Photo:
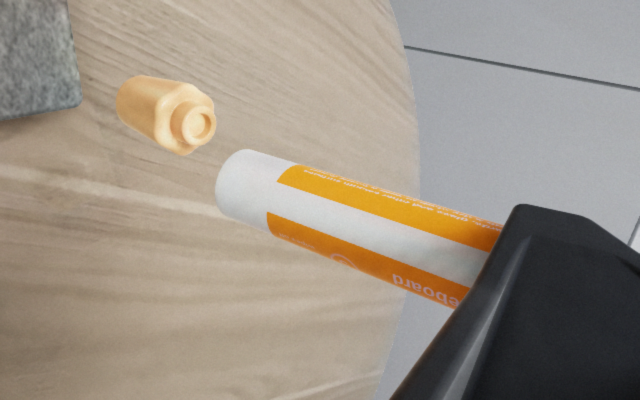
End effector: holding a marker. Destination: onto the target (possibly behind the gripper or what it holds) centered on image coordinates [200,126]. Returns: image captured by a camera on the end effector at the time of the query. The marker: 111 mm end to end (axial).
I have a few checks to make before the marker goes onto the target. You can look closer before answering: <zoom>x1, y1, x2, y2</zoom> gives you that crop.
<zoom>170, 20, 440, 290</zoom>
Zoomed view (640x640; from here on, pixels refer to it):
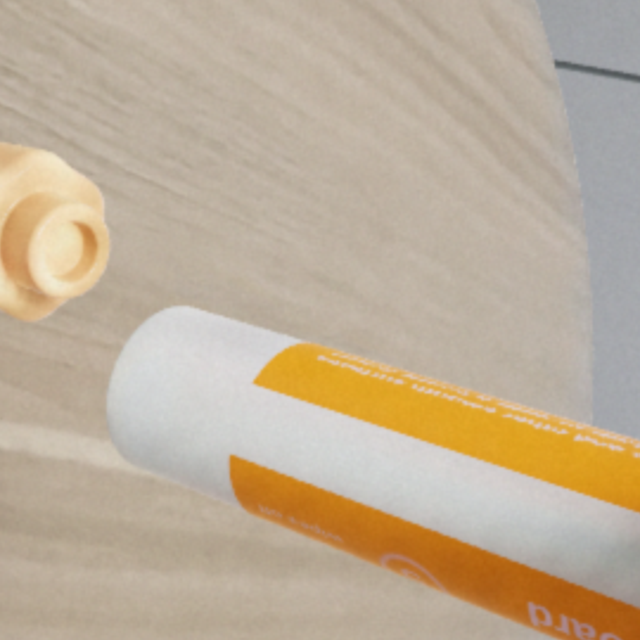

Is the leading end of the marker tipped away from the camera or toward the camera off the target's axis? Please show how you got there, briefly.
Leading end at [166, 388]
50 mm back along its center line: [608, 544]
If it were straight, that would be at [577, 582]
The difference has a component of 16.1 px away from the camera
At about 4.85 px/mm, that's 16.1 / 4.85 = 3.3 mm
Its back end leans asin(3.3 / 50) = 4° that way, so its leading end points toward the camera
Answer: toward

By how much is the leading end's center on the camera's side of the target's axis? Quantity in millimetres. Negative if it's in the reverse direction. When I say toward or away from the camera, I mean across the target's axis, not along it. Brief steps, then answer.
Leading end at [166, 388], target at [72, 253]
Gap along the axis ≈ 17.1 mm
Pushed straight on, it lands at [67, 340]
Its miss has a component of 30.1 px away from the camera
Scale that way ≈ 7.15 px/mm
Offset = 30.1 / 7.15 = 4.2 mm
Answer: -4.2

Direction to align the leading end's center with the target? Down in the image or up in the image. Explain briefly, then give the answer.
Leading end at [166, 388], target at [72, 253]
Gap along the axis ≈ 17.1 mm
Pushed straight on, it lands at [67, 340]
Its miss has a component of 82.6 px down in the image
Scale that way ≈ 9.02 px/mm
Offset = 82.6 / 9.02 = 9.2 mm
Answer: up

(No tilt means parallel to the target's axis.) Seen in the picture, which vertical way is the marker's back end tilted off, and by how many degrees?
Up, 4°

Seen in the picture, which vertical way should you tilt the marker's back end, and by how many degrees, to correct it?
Down, 4°

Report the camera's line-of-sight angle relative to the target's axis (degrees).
39 degrees

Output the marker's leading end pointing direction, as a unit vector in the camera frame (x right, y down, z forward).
[-0.81, -0.27, 0.52]

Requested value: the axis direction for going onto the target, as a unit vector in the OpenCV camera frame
[-0.75, -0.33, 0.58]

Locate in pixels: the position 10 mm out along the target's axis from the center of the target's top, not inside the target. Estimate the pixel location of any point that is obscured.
[131, 276]
